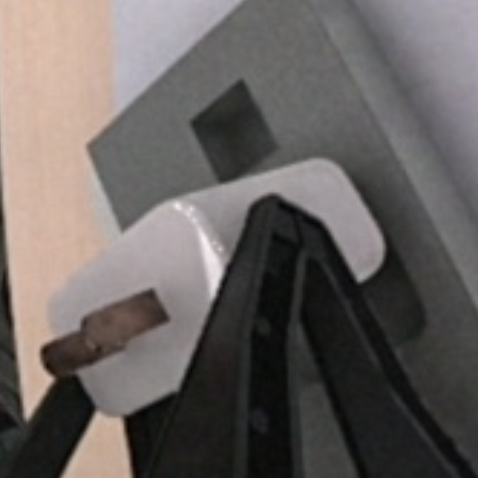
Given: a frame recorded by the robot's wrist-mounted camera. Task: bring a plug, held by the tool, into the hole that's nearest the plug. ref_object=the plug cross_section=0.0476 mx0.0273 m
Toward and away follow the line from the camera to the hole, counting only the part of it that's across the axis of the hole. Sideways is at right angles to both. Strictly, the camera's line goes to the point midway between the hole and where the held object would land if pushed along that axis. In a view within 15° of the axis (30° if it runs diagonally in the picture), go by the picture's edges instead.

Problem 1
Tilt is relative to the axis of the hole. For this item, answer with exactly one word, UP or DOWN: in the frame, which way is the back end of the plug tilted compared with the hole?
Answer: DOWN

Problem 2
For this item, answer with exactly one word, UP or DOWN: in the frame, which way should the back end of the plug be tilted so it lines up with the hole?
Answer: UP

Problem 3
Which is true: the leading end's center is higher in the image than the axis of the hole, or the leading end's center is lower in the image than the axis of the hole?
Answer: higher

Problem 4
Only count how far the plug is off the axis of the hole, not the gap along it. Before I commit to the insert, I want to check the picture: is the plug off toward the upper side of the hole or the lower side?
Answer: It's off toward the upper side in the picture.

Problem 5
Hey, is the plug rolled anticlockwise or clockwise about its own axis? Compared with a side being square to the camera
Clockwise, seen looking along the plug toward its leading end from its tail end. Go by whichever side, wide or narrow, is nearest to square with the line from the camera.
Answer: anticlockwise

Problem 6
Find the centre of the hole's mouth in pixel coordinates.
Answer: [322, 317]

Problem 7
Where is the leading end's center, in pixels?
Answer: [286, 252]

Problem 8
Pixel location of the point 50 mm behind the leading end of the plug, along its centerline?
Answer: [132, 322]

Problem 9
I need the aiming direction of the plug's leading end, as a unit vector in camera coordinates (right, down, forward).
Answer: [0.59, -0.14, 0.80]

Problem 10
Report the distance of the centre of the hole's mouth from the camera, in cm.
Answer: 16.9 cm

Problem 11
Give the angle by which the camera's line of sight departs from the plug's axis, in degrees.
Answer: 35°

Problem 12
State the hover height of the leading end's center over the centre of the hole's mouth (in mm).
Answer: 5.8 mm

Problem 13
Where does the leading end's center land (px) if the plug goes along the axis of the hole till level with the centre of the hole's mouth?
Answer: [300, 249]

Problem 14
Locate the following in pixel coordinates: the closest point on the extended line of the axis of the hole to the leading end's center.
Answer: [308, 323]

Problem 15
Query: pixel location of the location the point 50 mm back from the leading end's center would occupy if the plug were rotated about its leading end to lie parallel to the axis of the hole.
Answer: [121, 290]

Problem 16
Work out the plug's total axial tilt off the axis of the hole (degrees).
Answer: 6°
